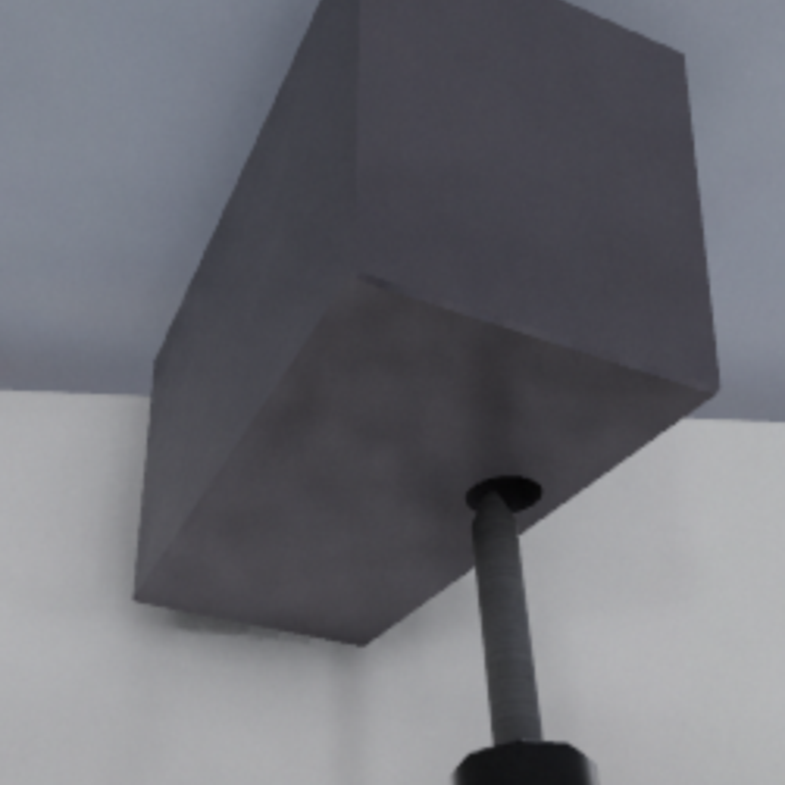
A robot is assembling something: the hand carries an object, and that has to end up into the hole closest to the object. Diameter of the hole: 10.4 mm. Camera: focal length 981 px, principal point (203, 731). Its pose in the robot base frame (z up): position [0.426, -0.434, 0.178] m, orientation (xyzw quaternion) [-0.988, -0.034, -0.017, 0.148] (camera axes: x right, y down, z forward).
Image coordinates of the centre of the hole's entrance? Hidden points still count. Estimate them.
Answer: (503, 496)
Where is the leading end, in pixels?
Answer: (490, 495)
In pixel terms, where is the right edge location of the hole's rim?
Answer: (542, 492)
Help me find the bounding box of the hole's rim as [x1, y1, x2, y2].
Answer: [465, 475, 542, 514]
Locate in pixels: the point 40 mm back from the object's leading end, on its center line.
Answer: (520, 763)
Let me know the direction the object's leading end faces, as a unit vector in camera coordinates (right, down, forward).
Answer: [0.03, -0.92, 0.40]
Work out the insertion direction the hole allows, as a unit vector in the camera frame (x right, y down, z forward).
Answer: [0.06, -0.95, 0.29]
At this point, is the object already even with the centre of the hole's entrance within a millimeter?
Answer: Yes
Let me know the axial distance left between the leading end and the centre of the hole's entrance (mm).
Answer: 0.8 mm
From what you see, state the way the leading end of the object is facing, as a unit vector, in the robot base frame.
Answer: [-0.03, 0.99, -0.12]
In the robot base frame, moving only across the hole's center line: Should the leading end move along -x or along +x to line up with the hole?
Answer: +x
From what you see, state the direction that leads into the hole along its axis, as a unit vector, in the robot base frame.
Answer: [0.00, 1.00, 0.00]
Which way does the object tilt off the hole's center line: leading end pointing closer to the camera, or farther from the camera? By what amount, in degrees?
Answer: Farther, 6°
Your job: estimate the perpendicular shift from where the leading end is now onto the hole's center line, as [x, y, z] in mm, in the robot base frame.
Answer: [2.2, 0.0, -1.1]
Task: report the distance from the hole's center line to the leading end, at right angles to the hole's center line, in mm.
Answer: 2.4 mm
